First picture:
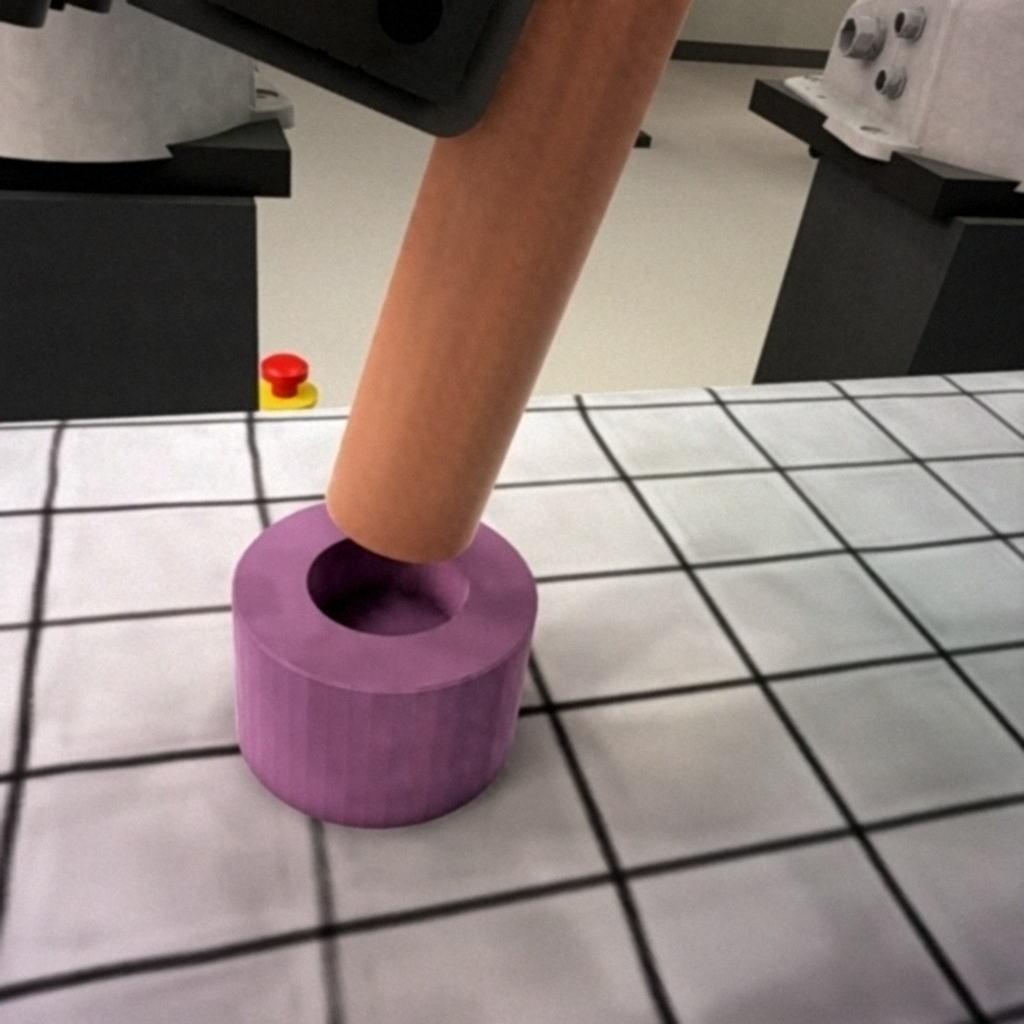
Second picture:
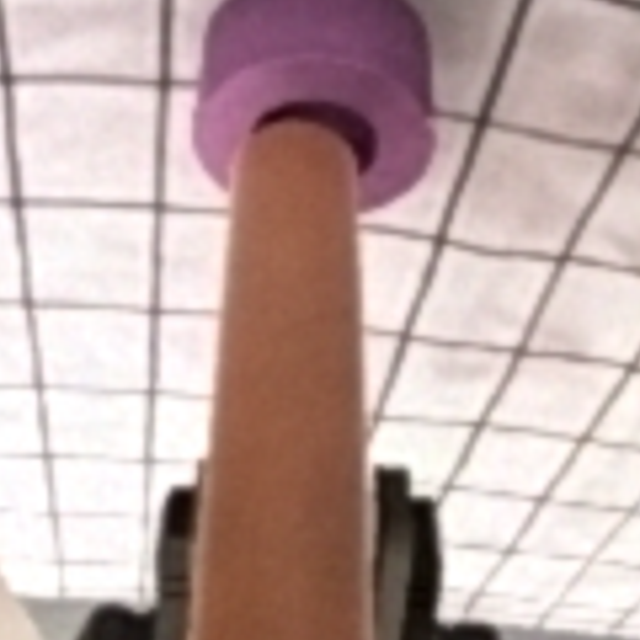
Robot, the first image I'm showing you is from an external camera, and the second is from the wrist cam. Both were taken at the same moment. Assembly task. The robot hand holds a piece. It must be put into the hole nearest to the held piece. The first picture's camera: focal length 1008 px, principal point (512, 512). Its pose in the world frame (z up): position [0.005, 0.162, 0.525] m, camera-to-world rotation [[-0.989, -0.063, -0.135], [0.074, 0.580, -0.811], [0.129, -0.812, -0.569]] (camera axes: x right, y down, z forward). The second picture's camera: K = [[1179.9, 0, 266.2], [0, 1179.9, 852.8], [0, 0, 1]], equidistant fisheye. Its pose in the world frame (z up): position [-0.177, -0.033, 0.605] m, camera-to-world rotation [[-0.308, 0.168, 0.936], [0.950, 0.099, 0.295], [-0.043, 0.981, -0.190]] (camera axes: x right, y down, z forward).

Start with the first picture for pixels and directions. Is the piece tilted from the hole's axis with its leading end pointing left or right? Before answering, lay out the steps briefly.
Leading end at (397, 521)
50 mm back along its center line: (495, 245)
If it were straight, that would be at (420, 237)
The difference has a component of 76.0 px right
At about 6.94 px/mm, that's 76.0 / 6.94 = 11.0 mm
Its back end leans asin(11.0 / 50) = 13° that way, so its leading end points left
=> Left
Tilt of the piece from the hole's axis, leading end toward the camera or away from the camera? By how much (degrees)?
Toward, 4°
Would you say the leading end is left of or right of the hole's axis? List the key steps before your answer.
Leading end at (397, 521), hole at (388, 580)
Gap along the axis ≈ 9.6 mm
Pushed straight in, it lands at (394, 565)
Its miss has a component of 4.3 px right
Scale that way ≈ 5.79 px/mm
Offset = 4.3 / 5.79 = 0.7 mm
=> Right
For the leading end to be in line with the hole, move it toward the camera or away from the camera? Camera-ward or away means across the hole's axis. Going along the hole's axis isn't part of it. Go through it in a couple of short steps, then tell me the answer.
The first picture: leading end at (397, 521), hole at (388, 580)
The second picture: leading end at (294, 167), hole at (313, 145)
Let g be the gap along the axis, d the offset away from the first picture's camera, and s the offset to the right in the first picture
s ≈ 0.7 mm
In the first picture it looks 10.1 mm out along the axis: 0.77 g + 0.63 d = 10.1
In the second picture it looks -3.8 mm across the axis (right is positive): -0.94 d + 0.34 s = -3.8
Solving: g = 9.6 mm, d = 4.3 mm
=> Toward
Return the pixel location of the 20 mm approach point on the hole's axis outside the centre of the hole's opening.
(396, 484)
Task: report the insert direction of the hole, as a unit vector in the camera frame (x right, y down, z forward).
[-0.13, 0.81, 0.57]
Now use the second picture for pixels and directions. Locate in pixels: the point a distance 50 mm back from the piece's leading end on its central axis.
(288, 312)
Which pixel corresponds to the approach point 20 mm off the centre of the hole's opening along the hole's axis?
(311, 210)
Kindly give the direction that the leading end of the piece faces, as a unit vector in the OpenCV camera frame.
[0.04, -0.91, 0.41]
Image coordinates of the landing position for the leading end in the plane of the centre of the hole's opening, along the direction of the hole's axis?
(295, 137)
